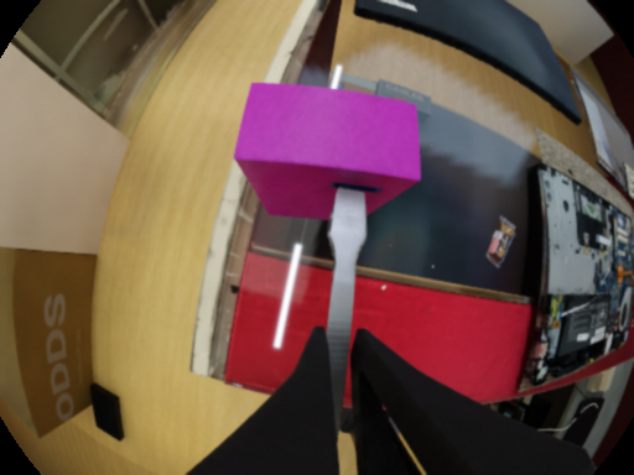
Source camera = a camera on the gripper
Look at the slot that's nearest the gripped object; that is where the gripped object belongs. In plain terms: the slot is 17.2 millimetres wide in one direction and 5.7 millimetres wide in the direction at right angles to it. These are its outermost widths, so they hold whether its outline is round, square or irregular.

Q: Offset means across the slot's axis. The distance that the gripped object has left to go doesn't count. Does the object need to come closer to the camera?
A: No.
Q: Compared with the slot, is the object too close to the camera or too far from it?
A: Too close
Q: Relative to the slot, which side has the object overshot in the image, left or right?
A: Left
